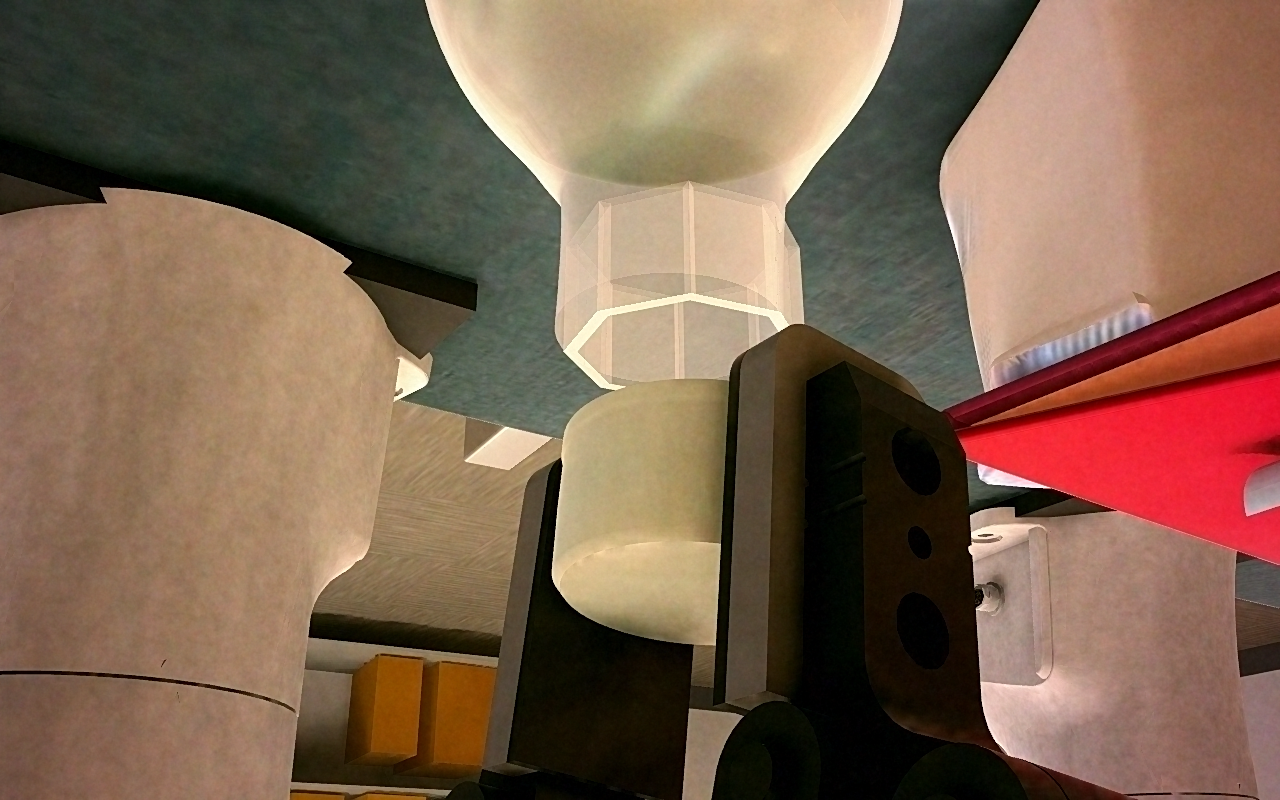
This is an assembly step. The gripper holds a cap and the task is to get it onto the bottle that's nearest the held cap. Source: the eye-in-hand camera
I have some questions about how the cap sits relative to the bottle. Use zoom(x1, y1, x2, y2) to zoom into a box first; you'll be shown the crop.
zoom(540, 250, 980, 690)
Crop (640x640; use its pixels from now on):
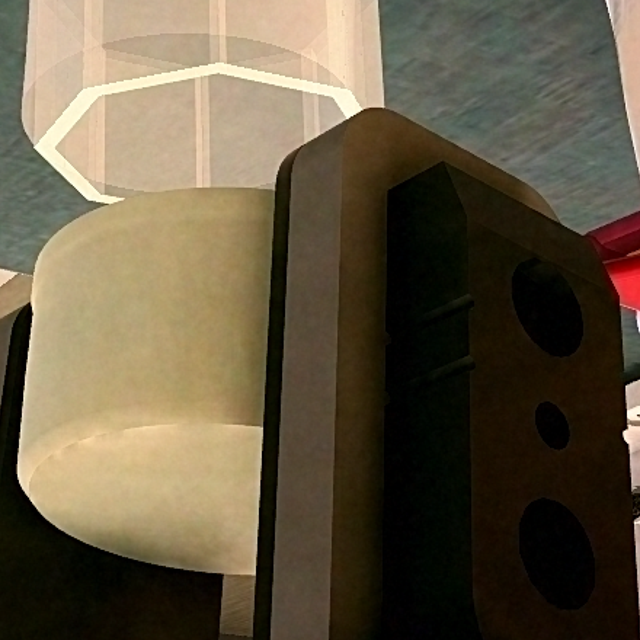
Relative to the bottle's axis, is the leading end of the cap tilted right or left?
Right
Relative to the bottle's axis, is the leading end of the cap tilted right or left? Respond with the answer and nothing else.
Right
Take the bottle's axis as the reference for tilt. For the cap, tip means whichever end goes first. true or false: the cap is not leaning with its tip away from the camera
false
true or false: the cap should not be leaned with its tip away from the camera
true
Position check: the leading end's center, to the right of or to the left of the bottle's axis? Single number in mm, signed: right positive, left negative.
2.0
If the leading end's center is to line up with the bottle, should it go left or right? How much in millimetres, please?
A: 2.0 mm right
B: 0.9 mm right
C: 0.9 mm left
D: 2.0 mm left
D
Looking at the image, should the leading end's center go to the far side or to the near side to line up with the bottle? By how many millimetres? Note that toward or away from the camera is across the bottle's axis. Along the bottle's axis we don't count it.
Near side, 6.8 mm
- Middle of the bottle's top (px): (210, 148)
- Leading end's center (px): (240, 296)
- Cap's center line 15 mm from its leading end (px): (230, 480)
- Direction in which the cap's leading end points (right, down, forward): [0.08, -0.86, 0.50]
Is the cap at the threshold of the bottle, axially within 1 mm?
No
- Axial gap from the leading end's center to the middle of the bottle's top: 9.2 mm
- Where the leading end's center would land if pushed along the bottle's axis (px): (238, 186)
